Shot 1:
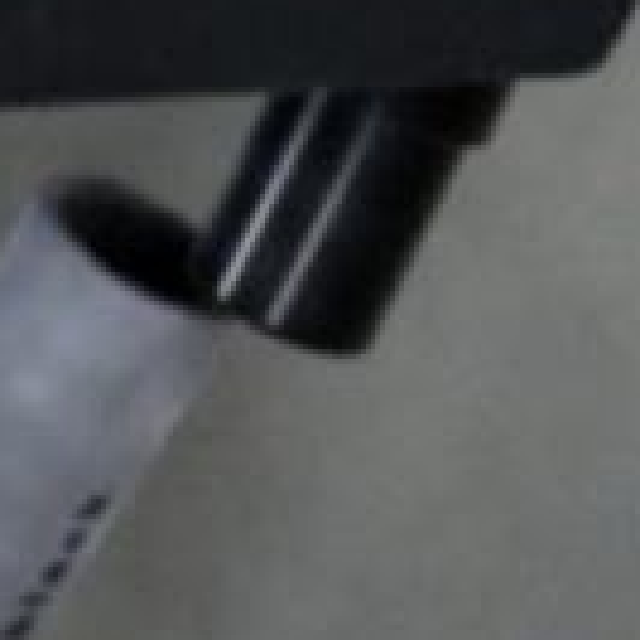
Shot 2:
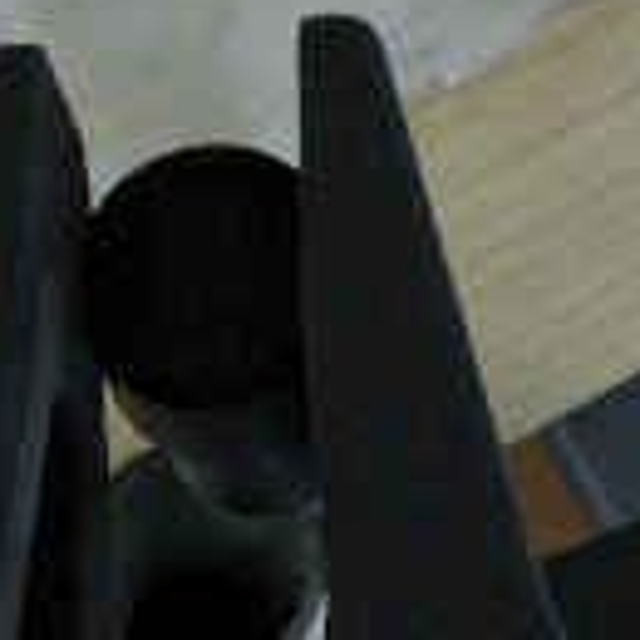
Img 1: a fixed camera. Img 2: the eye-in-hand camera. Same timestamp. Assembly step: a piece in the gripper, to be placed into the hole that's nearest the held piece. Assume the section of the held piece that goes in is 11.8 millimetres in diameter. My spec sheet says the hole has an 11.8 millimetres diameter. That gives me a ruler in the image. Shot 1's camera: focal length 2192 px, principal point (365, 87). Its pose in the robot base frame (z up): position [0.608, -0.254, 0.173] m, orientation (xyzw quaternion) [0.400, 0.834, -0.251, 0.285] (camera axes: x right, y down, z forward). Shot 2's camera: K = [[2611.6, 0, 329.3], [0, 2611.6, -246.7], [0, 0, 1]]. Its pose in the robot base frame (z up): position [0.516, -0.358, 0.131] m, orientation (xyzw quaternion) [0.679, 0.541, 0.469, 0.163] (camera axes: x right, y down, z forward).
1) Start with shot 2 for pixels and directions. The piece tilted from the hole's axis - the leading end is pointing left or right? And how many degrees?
right, 7.8 degrees

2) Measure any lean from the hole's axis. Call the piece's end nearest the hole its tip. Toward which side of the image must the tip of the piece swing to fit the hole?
Left

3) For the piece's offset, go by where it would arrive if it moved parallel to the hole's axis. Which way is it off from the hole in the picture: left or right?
Right

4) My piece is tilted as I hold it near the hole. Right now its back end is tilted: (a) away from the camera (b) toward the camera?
b

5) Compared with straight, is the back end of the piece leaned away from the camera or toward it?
Toward the camera

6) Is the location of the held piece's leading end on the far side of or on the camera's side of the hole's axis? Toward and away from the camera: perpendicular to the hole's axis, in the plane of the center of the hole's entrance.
far side
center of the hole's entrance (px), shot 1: (147, 242)
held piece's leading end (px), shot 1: (278, 310)
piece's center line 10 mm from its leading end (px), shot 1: (350, 157)
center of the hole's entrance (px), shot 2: (199, 560)
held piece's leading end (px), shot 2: (270, 415)
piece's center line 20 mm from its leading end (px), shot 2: (218, 295)
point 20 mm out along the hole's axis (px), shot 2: (194, 423)
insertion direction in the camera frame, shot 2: [-0.03, 0.58, 0.81]
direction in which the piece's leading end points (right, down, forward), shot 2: [0.11, 0.51, 0.85]
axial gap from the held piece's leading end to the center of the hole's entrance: 1.2 mm
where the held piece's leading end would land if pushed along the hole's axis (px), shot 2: (269, 422)
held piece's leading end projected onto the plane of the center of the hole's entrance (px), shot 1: (268, 325)
